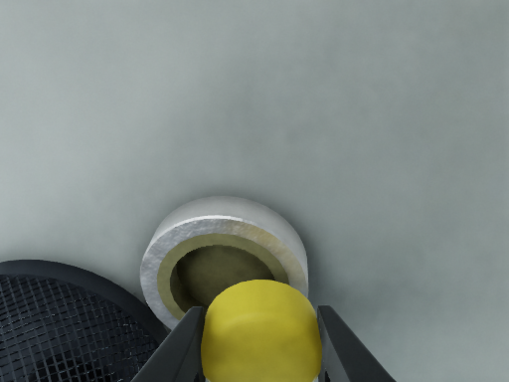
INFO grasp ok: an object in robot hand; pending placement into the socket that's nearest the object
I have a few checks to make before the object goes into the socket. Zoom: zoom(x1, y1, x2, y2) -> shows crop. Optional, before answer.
zoom(110, 92, 400, 382)
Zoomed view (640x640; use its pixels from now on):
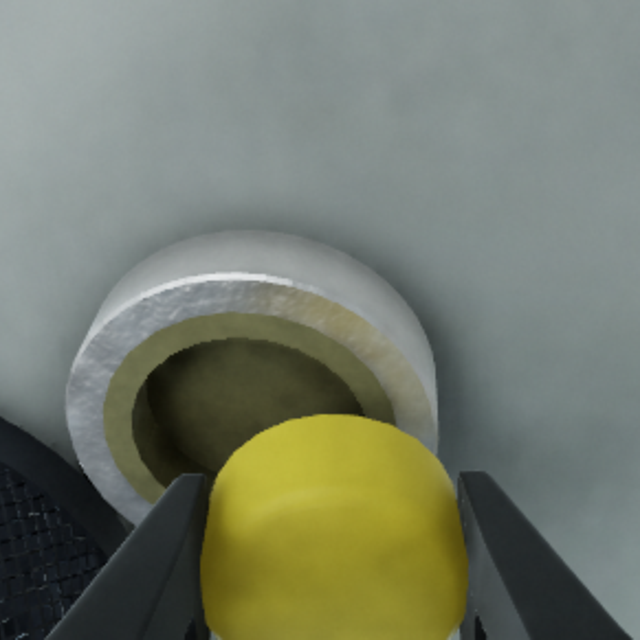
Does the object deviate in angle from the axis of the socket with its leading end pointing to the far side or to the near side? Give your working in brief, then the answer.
Leading end at (332, 518)
10 mm back along its center line: (333, 582)
If it were straight, that would be at (327, 588)
The difference has a component of 6.1 px to the near side
At about 6.57 px/mm, that's 6.1 / 6.57 = 0.9 mm
Its tail end leans asin(0.9 / 10) = 5° that way, so its leading end points to the far side
Answer: Far side
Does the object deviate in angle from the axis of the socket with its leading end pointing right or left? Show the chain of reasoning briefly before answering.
Leading end at (332, 518)
10 mm back along its center line: (333, 582)
If it were straight, that would be at (327, 588)
The difference has a component of 5.7 px right
At about 9.42 px/mm, that's 5.7 / 9.42 = 0.6 mm
Its tail end leans asin(0.6 / 10) = 3° that way, so its leading end points left
Answer: Left
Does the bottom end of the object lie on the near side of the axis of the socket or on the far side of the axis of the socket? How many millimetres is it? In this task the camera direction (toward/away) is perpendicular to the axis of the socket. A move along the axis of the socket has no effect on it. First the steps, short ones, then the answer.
Leading end at (332, 518), socket at (249, 435)
Gap along the axis ≈ 11.4 mm
Pushed straight in, it lands at (338, 451)
Its miss has a component of 2.4 px to the far side
Scale that way ≈ 6.06 px/mm
Offset = 2.4 / 6.06 = 0.4 mm
Answer: 0.4 mm to the far side
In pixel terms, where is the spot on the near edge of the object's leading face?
(350, 414)
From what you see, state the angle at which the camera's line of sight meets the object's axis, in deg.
41
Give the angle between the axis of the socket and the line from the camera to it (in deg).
42
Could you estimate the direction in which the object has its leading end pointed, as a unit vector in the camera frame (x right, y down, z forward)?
[0.00, -0.39, 0.92]
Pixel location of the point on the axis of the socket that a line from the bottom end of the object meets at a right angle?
(235, 501)
